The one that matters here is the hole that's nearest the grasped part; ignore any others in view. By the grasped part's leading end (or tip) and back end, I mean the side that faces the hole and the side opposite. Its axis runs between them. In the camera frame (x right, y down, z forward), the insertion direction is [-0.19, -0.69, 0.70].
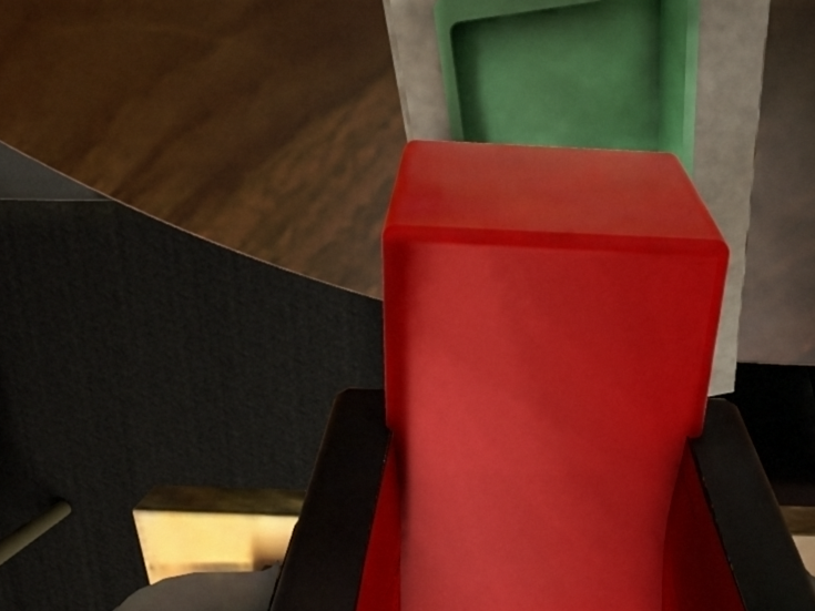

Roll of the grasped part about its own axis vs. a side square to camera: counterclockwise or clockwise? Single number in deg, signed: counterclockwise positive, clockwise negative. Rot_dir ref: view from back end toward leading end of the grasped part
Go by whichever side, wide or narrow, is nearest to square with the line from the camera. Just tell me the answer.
-5
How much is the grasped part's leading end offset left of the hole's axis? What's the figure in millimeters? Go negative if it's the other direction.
14.1
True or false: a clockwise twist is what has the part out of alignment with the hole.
True
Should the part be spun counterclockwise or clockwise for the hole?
Counterclockwise
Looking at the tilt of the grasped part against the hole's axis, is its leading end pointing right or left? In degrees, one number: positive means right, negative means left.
5
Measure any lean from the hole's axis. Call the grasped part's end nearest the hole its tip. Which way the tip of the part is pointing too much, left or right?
It points too much to the right.
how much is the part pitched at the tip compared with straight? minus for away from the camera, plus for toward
-16°
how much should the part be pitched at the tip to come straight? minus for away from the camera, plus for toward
+16°
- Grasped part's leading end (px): [529, 389]
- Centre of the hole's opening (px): [579, 211]
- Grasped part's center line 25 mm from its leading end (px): [534, 508]
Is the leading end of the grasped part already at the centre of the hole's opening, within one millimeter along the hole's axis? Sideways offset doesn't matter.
No
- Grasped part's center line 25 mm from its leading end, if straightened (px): [574, 548]
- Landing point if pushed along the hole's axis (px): [481, 224]
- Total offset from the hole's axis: 14.6 mm
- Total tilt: 17 degrees
